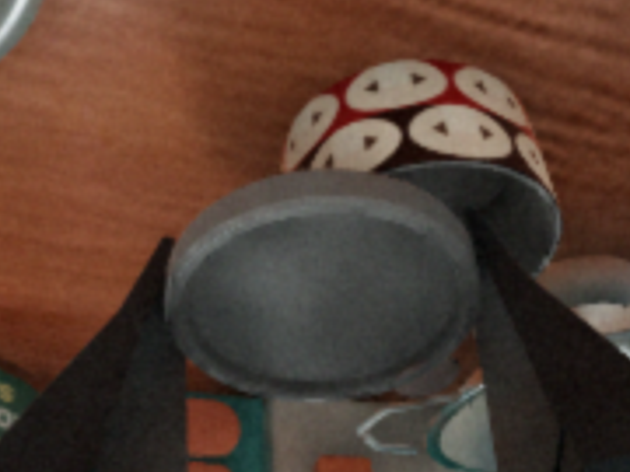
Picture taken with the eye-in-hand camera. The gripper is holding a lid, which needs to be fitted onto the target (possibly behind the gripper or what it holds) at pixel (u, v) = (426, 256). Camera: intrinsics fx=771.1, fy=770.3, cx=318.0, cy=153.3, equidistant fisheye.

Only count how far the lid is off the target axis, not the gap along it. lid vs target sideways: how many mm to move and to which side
24 mm, right

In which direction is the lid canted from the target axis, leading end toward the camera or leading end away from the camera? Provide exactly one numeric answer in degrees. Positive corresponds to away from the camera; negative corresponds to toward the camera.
7

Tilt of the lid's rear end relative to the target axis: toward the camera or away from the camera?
toward

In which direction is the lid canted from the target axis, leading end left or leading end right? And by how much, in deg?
0 degrees
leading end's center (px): (322, 285)
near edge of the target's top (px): (422, 160)
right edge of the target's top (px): (563, 235)
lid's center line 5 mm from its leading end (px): (323, 302)
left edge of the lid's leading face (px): (172, 303)
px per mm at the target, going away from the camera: 2.6
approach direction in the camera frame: [-0.06, -0.72, 0.69]
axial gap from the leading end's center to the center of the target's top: 6 mm
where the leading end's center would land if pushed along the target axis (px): (320, 263)
